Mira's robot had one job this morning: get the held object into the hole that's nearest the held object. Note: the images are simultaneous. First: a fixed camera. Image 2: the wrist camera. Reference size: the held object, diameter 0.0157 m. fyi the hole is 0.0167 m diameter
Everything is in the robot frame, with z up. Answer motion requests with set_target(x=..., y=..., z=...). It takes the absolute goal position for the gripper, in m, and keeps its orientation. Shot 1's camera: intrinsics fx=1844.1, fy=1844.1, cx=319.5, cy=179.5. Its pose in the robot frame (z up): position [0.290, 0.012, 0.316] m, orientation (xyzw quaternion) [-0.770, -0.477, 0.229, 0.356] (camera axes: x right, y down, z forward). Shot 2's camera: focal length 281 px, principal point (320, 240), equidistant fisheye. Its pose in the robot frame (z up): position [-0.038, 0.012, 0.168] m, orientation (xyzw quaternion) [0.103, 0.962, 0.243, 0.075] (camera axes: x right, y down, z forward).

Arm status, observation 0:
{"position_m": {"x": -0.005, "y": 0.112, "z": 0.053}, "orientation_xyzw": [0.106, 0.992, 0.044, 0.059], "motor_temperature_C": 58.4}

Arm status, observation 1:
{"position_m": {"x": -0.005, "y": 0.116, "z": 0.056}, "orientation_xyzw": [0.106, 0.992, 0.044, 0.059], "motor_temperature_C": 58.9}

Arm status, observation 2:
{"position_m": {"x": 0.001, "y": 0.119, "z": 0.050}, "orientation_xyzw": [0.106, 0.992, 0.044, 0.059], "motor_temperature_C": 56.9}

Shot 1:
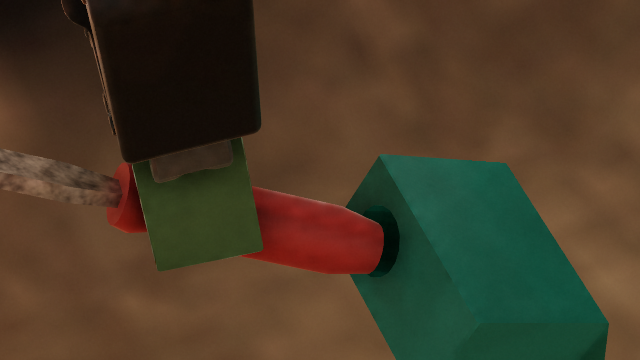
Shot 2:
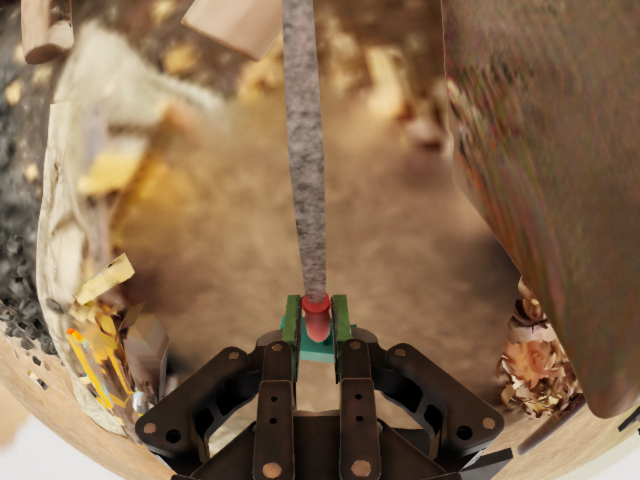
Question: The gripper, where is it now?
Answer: {"x": 0.001, "y": 0.119, "z": 0.050}

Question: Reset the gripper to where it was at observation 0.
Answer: set_target(x=-0.005, y=0.112, z=0.053)

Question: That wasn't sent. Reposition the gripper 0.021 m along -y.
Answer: set_target(x=0.001, y=0.098, z=0.050)
